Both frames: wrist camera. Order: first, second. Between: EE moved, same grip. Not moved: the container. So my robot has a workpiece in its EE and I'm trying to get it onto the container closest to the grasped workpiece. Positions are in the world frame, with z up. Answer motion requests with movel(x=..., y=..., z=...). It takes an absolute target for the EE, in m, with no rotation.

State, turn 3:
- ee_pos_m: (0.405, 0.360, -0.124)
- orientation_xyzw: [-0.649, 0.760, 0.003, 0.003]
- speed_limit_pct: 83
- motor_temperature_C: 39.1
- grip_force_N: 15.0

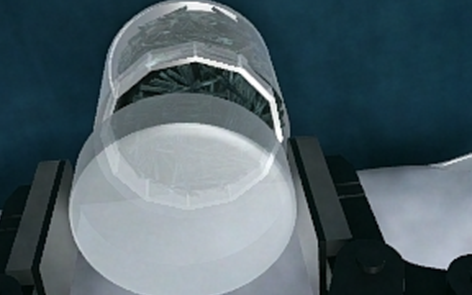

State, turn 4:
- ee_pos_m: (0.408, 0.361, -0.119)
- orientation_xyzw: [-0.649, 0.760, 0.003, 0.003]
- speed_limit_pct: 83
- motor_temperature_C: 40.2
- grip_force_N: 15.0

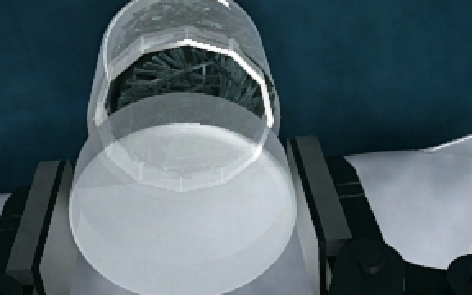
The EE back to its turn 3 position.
movel(x=0.405, y=0.360, z=-0.124)
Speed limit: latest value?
83%
